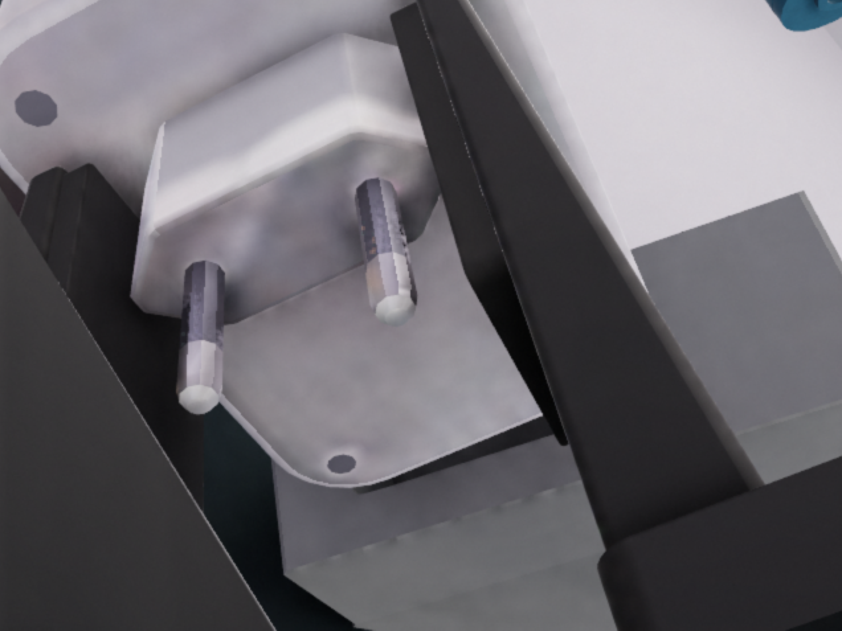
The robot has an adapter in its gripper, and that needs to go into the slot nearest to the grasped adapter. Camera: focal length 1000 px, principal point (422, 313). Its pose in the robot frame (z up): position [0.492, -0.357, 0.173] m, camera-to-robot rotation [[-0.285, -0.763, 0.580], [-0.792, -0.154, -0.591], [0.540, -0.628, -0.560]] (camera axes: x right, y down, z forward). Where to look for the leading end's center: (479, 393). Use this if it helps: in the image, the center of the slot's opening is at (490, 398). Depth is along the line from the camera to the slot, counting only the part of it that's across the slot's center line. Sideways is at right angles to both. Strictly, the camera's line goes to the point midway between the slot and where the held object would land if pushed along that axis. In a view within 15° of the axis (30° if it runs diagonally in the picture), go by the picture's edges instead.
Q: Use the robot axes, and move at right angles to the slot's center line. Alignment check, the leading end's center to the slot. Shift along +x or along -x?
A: +x

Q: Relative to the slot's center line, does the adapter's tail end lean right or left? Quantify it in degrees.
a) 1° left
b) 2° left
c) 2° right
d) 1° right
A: b

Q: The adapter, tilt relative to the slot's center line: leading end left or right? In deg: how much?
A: Right, 2°

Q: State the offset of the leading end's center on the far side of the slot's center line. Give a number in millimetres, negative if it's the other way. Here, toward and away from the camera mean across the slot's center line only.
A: -16

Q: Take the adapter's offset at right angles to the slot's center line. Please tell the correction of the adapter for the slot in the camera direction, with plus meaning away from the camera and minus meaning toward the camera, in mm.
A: +16 mm

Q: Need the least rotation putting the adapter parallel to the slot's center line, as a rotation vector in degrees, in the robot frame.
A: [3, -9, 11]

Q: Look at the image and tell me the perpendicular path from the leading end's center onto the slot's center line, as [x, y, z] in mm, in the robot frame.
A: [15.7, 0.6, -0.8]

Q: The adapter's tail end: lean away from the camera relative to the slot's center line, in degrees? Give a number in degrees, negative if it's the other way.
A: +15

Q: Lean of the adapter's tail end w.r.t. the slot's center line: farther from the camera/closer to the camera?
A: Farther

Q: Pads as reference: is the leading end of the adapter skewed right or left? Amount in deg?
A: Right, 1°

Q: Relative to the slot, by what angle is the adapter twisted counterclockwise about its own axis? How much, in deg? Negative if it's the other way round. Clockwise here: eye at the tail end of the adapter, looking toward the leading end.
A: +2

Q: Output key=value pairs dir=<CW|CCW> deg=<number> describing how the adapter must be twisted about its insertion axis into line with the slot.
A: dir=CW deg=2

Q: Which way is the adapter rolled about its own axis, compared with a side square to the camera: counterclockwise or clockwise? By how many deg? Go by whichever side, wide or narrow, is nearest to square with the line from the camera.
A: Clockwise, 14°

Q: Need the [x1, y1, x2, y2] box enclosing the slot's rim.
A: [337, 301, 661, 497]

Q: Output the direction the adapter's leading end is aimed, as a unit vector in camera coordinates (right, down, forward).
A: [0.42, 0.65, 0.64]

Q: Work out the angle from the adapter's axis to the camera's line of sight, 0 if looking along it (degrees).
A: 45°

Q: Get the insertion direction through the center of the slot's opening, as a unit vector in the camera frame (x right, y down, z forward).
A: [0.31, 0.50, 0.81]

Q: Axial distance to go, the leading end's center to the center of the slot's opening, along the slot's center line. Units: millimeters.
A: 30 mm

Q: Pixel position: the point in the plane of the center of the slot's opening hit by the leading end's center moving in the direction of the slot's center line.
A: (523, 466)

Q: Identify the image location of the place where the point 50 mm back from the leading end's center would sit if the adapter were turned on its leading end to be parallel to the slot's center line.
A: (368, 207)
